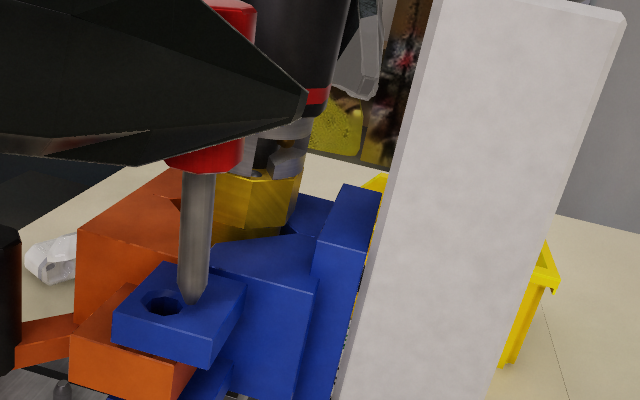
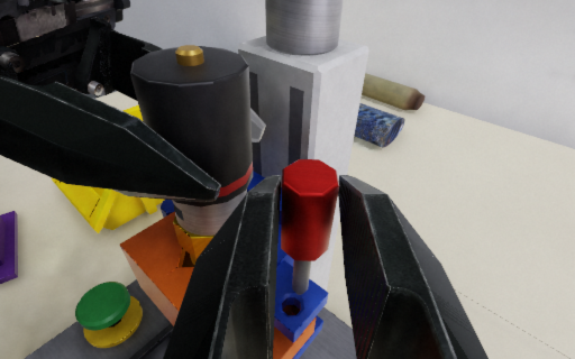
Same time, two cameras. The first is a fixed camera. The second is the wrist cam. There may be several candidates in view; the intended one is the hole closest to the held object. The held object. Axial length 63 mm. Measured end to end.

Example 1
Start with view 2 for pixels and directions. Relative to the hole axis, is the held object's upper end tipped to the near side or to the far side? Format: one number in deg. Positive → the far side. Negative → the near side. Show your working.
If it were straight, the held object would be seen about 31° from end-on
It's seen about 28° from end-on
Its upper end leans 31 - 28 = 3° to the near side, so its leading end points to the far side
=> -3
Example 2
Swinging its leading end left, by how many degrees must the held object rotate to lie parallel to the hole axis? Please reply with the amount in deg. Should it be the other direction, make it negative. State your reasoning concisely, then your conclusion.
Leading end at (299, 292)
50 mm back along its center line: (307, 207)
If it were straight, that would be at (306, 201)
The difference has a component of 1.0 px right
At about 3.39 px/mm, that's 1.0 / 3.39 = 0.3 mm
Its upper end leans asin(0.3 / 50) = 0° that way
=> 0
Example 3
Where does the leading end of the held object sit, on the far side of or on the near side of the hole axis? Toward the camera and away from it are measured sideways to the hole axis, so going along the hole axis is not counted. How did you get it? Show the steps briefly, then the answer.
View 2: leading end at (299, 292), hole at (291, 304)
View 1: leading end at (190, 302), hole at (164, 302)
Let g be the gap along the axis, d the offset away from view 2's camera, and s the offset to the right in view 2
s ≈ 2.8 mm
In view 2 it looks 4.8 mm out along the axis: 0.49 g + 0.87 d - 0.02 s = 4.8
In view 1 it looks 0.2 mm out along the axis: 0.83 g + 0.15 d - 0.54 s = 0.2
Solving: g = 1.2 mm, d = 4.9 mm
=> far side
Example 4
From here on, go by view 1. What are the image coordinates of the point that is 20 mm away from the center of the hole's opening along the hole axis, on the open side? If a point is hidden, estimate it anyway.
(174, 219)
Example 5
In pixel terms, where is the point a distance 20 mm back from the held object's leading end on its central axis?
(196, 220)
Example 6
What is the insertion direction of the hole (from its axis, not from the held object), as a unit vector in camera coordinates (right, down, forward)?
[-0.19, 0.91, 0.38]
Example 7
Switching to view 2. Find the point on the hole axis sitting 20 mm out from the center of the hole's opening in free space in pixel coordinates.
(293, 275)
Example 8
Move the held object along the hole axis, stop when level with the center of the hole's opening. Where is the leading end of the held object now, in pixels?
(299, 293)
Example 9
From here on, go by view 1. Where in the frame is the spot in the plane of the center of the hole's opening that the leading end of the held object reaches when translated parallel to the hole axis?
(190, 307)
